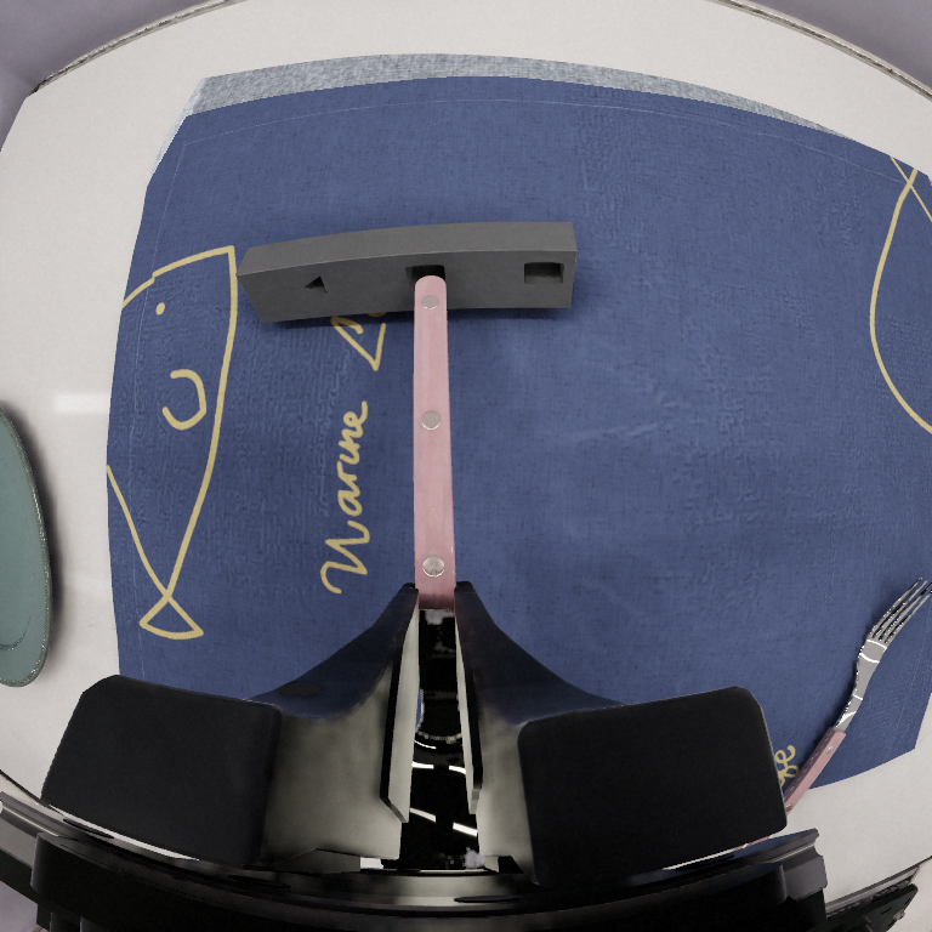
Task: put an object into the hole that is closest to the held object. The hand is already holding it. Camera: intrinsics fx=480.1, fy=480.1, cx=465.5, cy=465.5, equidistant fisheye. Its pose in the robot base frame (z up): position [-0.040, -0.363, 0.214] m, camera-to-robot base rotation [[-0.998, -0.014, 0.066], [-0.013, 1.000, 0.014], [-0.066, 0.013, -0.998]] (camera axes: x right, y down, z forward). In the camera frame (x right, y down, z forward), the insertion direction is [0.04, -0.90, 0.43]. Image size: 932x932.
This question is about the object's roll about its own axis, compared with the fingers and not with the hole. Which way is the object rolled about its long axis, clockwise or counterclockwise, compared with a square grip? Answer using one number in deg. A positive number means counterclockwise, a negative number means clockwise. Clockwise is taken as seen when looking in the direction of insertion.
0

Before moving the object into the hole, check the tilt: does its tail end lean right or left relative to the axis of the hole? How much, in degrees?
6° right

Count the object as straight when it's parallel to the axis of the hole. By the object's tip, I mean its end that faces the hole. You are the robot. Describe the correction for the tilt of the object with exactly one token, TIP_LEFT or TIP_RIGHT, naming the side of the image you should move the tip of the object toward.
TIP_RIGHT

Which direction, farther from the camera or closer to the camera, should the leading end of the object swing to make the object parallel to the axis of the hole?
Farther

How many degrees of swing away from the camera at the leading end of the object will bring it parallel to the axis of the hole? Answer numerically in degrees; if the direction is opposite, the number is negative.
+7

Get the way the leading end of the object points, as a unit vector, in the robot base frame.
[0.07, -0.95, -0.32]

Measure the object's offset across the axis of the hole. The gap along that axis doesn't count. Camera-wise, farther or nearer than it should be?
Nearer

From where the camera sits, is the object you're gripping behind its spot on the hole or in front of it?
In front

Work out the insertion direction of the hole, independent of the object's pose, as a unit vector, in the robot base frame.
[0.00, -0.89, -0.45]

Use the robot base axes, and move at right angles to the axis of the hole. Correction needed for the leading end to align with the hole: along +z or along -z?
-z
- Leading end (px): (430, 281)
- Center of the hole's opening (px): (426, 276)
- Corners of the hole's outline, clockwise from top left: (404, 266), (443, 264), (447, 286), (409, 288)
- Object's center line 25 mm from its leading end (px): (430, 335)
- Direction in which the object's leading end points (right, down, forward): [-0.04, -0.95, 0.31]
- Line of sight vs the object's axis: 50°
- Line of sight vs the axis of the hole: 42°
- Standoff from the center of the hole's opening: 9 mm
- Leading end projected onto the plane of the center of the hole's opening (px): (432, 265)
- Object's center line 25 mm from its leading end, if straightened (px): (424, 329)
